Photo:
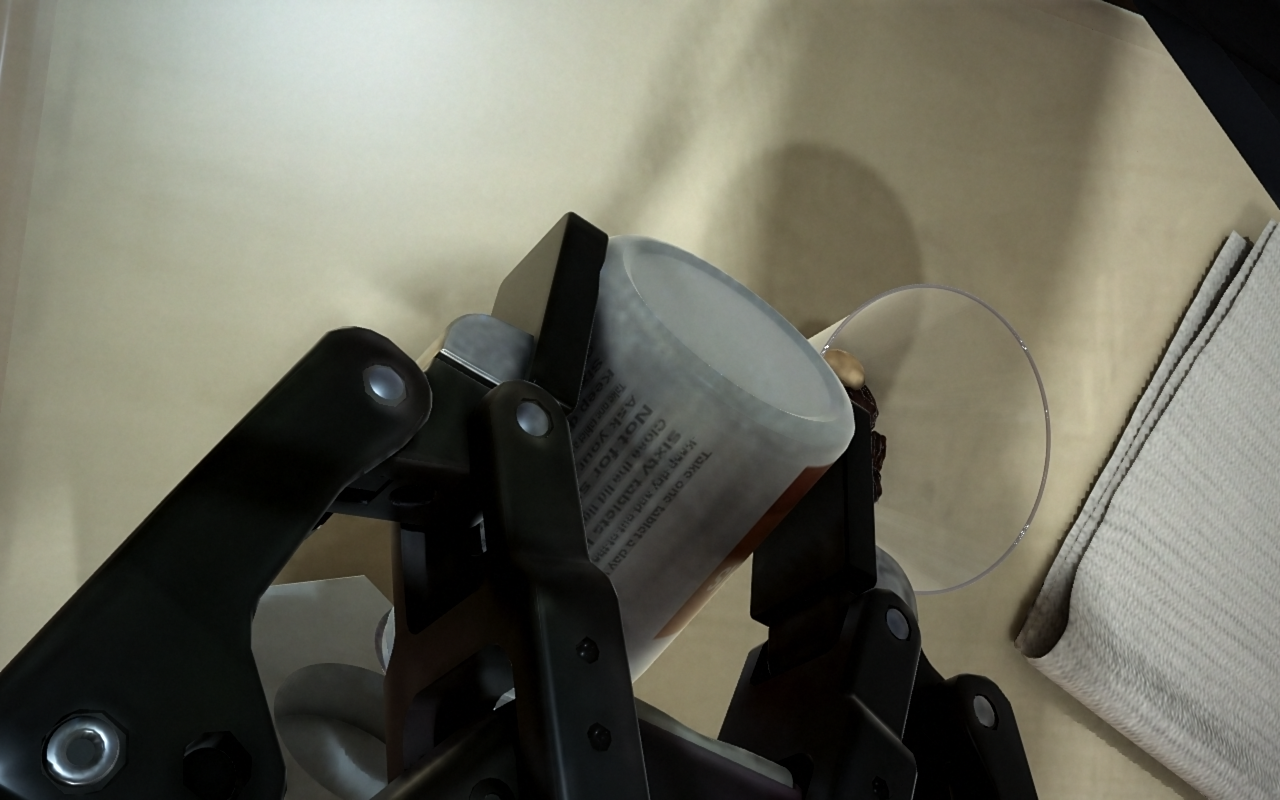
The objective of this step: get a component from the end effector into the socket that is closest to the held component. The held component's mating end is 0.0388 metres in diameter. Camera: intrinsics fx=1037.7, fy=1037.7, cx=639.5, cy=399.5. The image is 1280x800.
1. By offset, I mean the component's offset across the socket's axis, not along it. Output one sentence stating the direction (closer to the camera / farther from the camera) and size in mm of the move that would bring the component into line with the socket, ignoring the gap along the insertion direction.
Move it 2 mm closer to the camera.
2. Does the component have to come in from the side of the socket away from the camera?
Yes
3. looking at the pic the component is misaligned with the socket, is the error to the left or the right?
to the right
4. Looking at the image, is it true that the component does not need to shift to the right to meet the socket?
Yes
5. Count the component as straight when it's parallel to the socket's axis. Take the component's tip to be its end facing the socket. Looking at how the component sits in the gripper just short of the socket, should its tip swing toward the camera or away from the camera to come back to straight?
Its tip should swing 12° toward the camera.
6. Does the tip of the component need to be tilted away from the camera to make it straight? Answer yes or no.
no
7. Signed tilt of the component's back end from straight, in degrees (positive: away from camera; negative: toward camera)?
-12°
